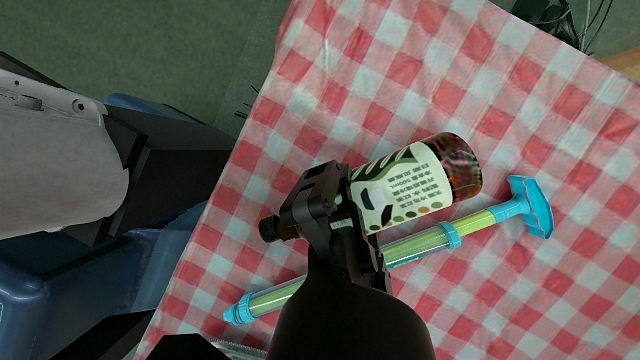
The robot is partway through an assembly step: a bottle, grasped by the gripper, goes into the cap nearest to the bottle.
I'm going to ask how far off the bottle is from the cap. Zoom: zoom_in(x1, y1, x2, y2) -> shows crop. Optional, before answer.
zoom_in(230, 190, 330, 290)
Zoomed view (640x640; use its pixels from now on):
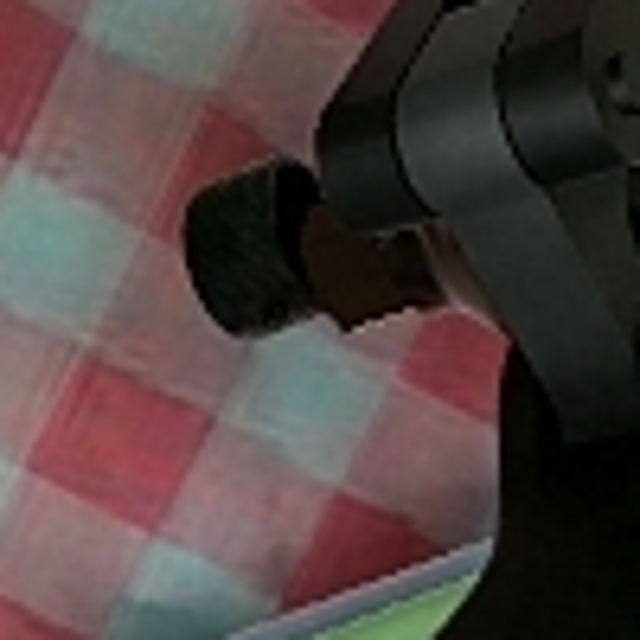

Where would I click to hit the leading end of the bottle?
[336, 268]

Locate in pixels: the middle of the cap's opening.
[309, 229]

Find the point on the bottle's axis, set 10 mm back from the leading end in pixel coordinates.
[387, 248]

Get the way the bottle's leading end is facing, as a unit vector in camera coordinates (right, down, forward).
[-0.90, 0.39, 0.18]

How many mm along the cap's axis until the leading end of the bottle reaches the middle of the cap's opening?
3.2 mm

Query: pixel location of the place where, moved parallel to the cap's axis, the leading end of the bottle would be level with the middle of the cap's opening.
[319, 275]

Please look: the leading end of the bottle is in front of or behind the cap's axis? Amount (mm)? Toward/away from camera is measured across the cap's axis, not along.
Can't tell exactly from this view: somewhere between 5.0 mm in front and 7.0 mm behind. A closer look or another angle would help.

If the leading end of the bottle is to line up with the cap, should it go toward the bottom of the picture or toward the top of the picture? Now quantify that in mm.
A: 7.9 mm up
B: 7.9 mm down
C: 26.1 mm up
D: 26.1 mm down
A
